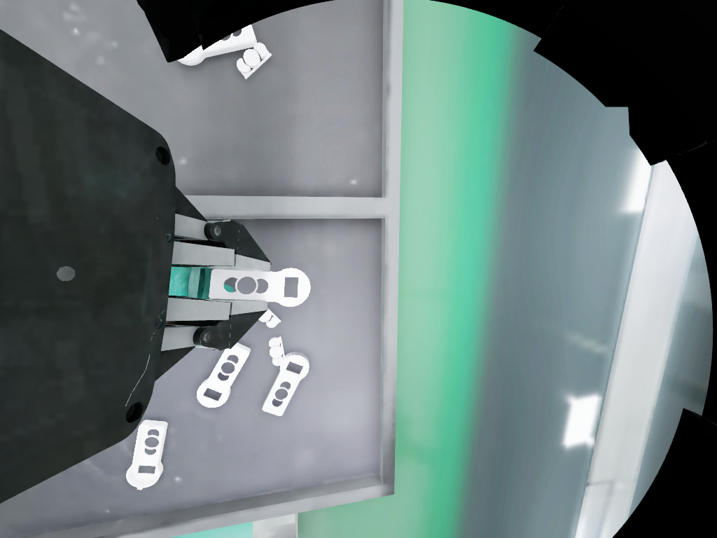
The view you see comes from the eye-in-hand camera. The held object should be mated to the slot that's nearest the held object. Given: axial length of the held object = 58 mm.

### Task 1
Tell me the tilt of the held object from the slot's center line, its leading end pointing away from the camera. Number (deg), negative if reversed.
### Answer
-6
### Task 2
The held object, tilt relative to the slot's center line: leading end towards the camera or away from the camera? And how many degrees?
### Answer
6 degrees towards
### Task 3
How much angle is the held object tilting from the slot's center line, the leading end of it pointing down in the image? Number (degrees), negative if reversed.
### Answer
0
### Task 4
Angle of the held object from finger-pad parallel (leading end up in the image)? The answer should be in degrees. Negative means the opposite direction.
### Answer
0
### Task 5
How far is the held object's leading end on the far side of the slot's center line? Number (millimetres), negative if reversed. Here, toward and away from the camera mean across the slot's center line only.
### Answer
6.2
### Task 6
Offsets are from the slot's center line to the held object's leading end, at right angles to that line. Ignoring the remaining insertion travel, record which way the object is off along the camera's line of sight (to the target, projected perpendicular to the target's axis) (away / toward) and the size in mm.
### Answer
Away, 6.2 mm
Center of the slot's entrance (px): [201, 284]
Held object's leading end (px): [211, 284]
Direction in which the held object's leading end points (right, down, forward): [-0.96, -0.06, -0.26]
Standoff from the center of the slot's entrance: 3.2 mm
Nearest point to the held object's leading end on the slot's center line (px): [207, 284]
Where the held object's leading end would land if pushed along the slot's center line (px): [206, 284]
